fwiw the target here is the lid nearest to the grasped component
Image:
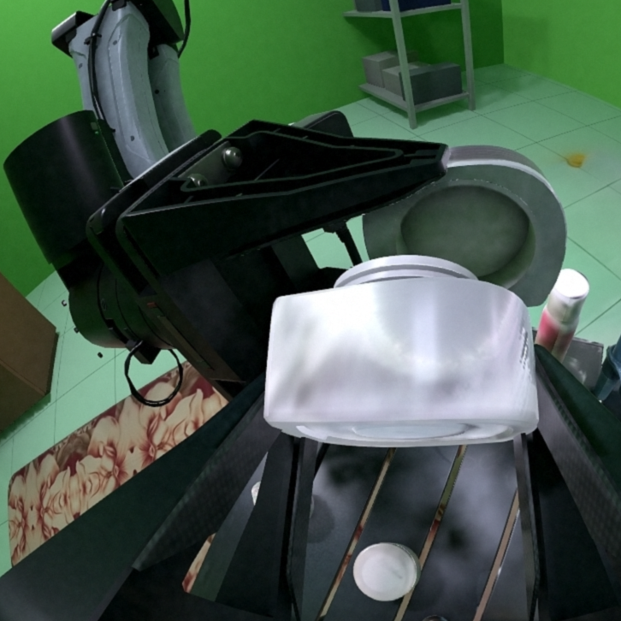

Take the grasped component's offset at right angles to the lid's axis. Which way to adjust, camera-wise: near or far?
Near.
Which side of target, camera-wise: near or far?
Far.
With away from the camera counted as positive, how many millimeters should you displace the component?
-2.8 mm
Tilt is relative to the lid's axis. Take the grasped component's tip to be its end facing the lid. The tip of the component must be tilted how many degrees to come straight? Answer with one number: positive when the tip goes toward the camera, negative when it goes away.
-20°
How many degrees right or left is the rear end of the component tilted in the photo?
5° right.
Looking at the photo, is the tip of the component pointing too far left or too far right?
It's pointing too far left.
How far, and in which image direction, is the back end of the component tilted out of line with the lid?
5° to the right
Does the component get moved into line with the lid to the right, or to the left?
right
